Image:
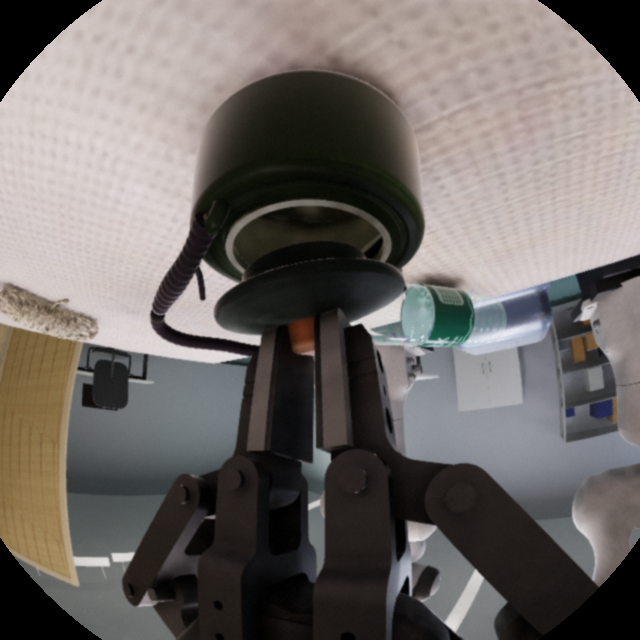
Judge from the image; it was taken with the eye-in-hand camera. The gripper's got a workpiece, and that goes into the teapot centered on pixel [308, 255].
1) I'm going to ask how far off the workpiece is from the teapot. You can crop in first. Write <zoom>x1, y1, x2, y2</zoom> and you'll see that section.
<zoom>190, 110, 520, 440</zoom>
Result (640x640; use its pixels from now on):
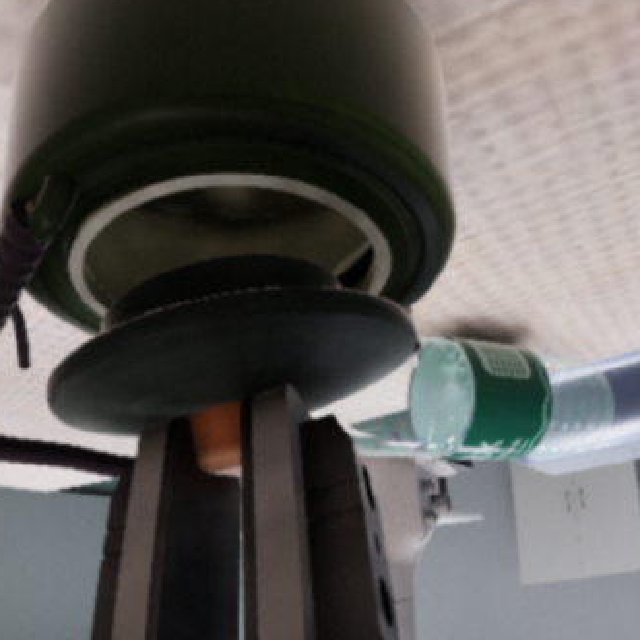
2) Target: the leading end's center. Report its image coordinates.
(222, 317)
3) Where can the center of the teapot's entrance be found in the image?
(229, 282)
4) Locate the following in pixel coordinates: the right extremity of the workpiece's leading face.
(338, 300)
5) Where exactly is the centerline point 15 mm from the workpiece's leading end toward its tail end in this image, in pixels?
(237, 399)
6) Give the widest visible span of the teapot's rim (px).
293 px
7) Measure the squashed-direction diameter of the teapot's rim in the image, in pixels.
155 px
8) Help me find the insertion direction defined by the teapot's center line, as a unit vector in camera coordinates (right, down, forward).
[-0.03, -0.96, 0.29]
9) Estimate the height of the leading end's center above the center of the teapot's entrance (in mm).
8.4 mm
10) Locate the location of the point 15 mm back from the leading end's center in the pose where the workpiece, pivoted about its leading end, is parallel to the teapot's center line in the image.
(222, 399)
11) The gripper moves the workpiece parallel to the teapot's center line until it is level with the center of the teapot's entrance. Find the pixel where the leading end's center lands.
(222, 276)
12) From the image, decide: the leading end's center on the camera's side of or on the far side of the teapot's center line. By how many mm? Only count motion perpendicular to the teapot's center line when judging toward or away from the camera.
Camera's side, 2.4 mm
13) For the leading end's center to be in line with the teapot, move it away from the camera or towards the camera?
Away
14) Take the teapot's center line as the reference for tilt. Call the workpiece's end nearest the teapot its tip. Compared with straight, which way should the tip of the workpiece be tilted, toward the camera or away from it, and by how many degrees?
Away from the camera, 3°
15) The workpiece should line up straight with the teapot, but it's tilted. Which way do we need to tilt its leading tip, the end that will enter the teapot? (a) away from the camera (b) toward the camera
a
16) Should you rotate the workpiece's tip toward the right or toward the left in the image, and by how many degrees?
Toward the right, 9°
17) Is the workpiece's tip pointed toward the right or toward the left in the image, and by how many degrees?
Toward the left, 9°
